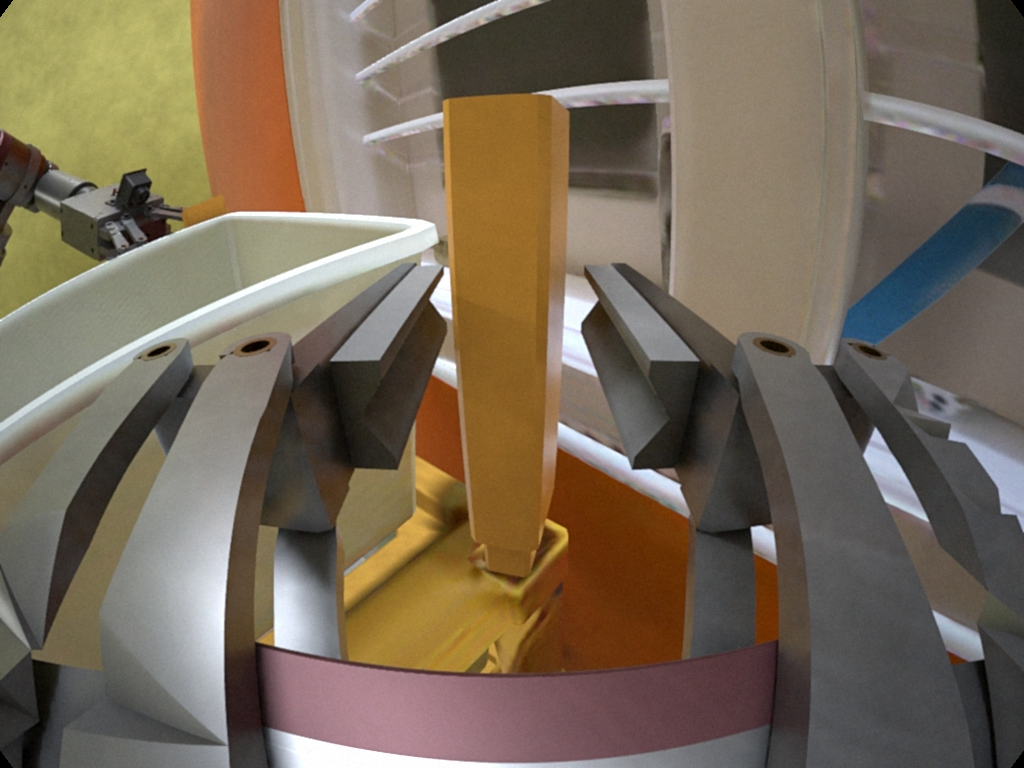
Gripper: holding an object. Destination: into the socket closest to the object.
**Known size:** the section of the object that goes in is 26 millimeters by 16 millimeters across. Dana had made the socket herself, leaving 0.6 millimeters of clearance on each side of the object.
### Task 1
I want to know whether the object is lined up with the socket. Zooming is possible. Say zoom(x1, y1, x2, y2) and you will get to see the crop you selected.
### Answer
zoom(360, 300, 750, 690)
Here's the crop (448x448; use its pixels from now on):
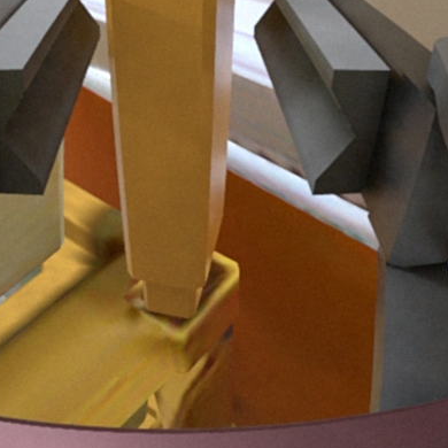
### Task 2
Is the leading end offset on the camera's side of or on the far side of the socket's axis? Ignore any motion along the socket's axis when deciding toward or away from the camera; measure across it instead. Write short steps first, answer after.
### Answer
Leading end at (178, 283), socket at (181, 282)
Gap along the axis ≈ 6.3 mm
Pushed straight in, it lands at (179, 294)
Its miss has a component of 11.6 px towards the camera
Scale that way ≈ 2.31 px/mm
Offset = 11.6 / 2.31 = 5.0 mm
Answer: Camera's side
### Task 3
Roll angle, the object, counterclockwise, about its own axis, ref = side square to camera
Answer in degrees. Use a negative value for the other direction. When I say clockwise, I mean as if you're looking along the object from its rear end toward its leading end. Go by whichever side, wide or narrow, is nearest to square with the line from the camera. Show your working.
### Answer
Across its leading end, its midline runs from (154, 278) to (202, 287)
Square to the camera, that would run from (153, 283) to (203, 283)
So it's rolled about 14° clockwise
Answer: -14
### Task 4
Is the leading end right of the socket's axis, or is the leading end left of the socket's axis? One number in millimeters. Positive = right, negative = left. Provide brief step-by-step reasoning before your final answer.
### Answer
Leading end at (178, 283), socket at (181, 282)
Gap along the axis ≈ 6.3 mm
Pushed straight in, it lands at (179, 294)
Its miss has a component of 3.0 px left
Scale that way ≈ 2.99 px/mm
Offset = 3.0 / 2.99 = 1.0 mm
Answer: -1.0
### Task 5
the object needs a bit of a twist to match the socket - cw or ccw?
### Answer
cw
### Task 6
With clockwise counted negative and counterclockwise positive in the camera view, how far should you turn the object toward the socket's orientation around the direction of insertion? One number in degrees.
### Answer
-26°
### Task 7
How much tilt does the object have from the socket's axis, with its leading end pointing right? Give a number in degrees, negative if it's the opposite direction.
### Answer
-5
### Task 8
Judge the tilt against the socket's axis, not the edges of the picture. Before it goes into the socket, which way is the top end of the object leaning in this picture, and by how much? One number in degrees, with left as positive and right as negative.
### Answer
-5°
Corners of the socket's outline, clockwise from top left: (135, 296), (186, 248), (225, 268), (175, 321)
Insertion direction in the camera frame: [0.09, 0.86, 0.51]
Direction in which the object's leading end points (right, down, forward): [0.01, 0.87, 0.49]
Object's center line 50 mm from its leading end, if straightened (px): (162, 163)
